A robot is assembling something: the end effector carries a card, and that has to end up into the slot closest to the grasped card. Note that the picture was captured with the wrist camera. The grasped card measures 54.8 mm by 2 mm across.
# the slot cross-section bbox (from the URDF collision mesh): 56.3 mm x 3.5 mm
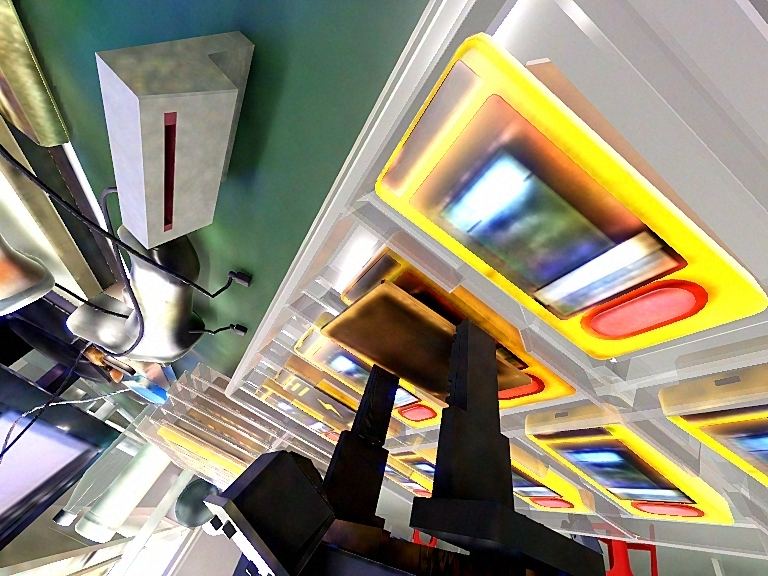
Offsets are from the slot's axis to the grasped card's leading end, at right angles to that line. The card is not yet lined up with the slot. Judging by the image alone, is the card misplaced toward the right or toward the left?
Toward the right
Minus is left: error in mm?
17.1 mm
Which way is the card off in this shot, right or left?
It's off to the right.
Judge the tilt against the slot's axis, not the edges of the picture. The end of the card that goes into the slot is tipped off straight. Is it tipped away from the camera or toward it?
toward
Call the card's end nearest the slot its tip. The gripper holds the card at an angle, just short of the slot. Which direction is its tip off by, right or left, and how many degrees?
Left, 15.8 degrees
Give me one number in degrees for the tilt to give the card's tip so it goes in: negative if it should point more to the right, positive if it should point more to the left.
-15.8°
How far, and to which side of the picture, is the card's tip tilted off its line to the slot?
15.8° to the left
